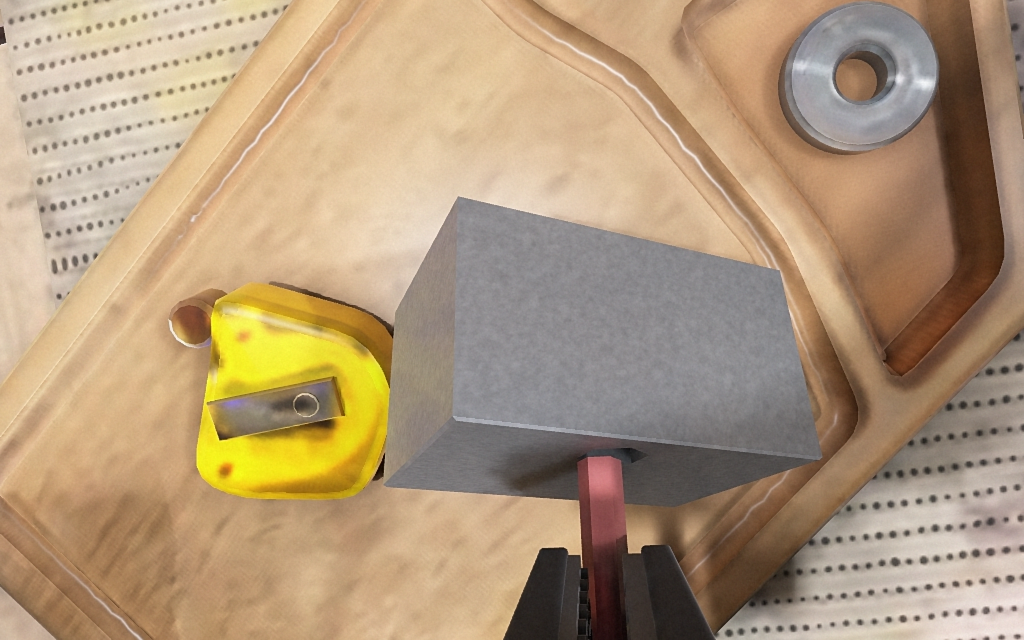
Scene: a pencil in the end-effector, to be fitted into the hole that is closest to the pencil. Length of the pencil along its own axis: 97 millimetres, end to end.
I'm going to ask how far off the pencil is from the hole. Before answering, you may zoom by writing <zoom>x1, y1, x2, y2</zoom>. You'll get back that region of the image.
<zoom>480, 360, 760, 640</zoom>
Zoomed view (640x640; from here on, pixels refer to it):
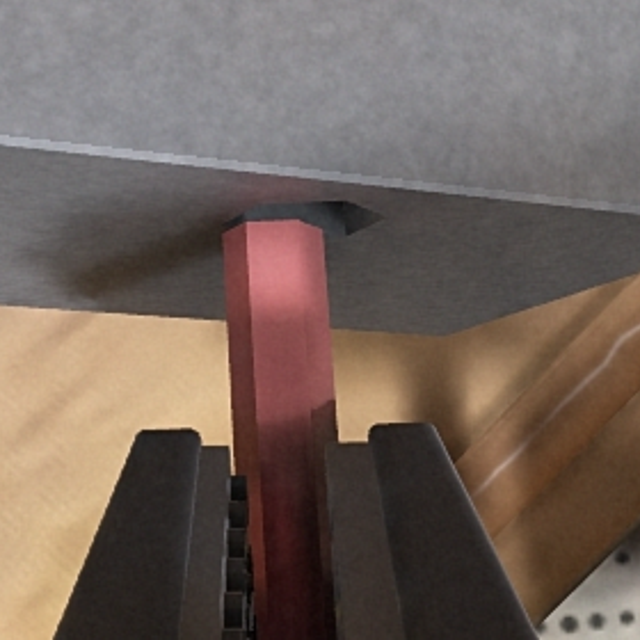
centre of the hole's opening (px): [304, 221]
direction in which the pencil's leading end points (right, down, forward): [-0.01, -0.90, 0.43]
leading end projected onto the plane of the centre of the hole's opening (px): [271, 215]
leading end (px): [272, 231]
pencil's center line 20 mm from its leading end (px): [289, 511]
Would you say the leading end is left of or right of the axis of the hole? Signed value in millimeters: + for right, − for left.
-2.5
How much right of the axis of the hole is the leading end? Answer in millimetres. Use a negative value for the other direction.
-2.5
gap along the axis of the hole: 1.3 mm
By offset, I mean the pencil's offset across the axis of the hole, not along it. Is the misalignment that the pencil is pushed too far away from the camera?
No
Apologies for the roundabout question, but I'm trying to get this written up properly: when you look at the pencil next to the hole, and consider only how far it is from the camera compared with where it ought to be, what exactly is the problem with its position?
It's too close to the camera
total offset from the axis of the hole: 3.4 mm
